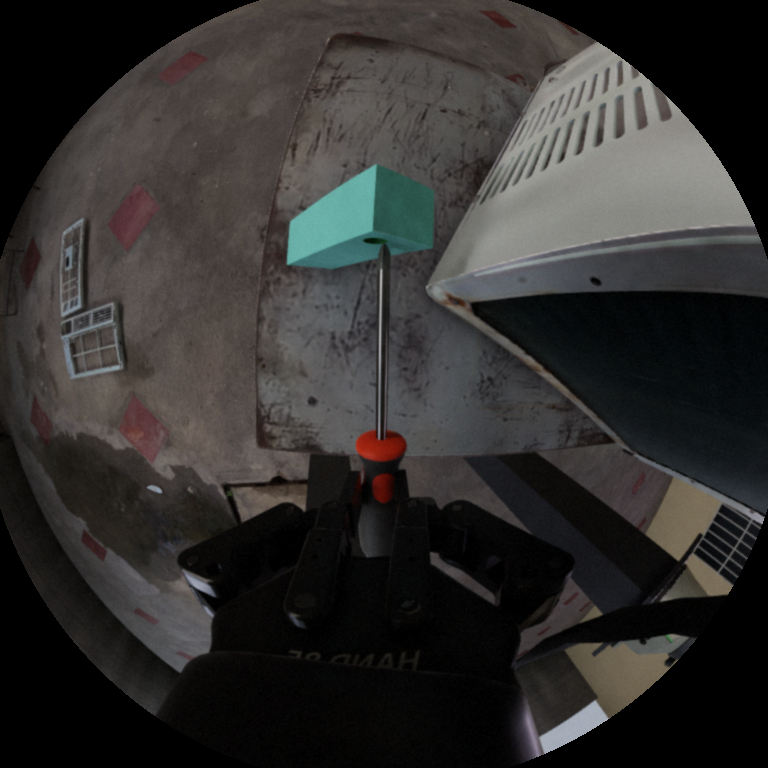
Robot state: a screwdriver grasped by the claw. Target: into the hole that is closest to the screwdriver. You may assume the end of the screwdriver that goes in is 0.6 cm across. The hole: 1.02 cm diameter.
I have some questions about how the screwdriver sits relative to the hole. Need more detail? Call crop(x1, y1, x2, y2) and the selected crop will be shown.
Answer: crop(330, 200, 430, 300)
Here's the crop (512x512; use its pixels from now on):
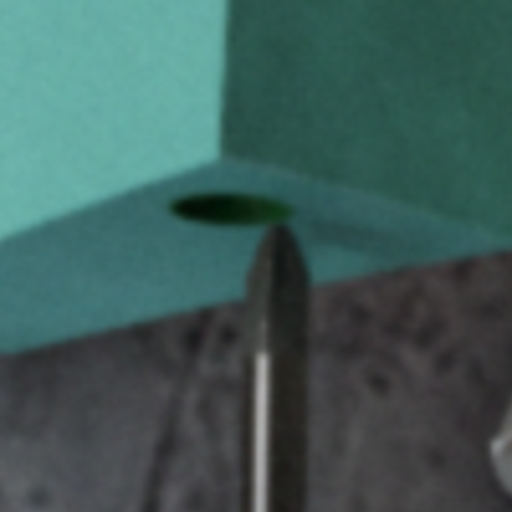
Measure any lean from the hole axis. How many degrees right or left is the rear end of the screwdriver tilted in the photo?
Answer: 2° right.
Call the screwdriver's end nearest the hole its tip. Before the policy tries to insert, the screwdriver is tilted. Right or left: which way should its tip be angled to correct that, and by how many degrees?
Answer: Right, 2 degrees
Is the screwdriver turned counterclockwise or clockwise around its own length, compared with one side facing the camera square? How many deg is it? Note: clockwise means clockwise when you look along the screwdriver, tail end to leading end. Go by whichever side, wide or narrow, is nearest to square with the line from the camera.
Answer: Unclear from this view: somewhere between 35° clockwise and 0°. A closer look or another angle would help.
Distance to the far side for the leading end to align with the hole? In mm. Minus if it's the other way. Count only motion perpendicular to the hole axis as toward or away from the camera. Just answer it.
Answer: -0.3
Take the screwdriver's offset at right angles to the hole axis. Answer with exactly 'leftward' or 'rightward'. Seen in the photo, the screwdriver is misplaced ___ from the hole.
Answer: rightward
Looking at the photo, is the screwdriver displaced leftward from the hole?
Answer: No
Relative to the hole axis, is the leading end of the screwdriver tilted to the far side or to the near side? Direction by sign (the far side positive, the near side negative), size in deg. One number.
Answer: -6
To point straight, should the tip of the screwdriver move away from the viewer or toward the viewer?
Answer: away
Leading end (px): (278, 224)
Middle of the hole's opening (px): (230, 210)
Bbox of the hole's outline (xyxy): [172, 194, 289, 224]
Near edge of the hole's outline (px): (230, 194)
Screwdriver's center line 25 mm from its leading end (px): (273, 502)
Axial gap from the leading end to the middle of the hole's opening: 1.1 mm
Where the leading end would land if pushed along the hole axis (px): (279, 213)
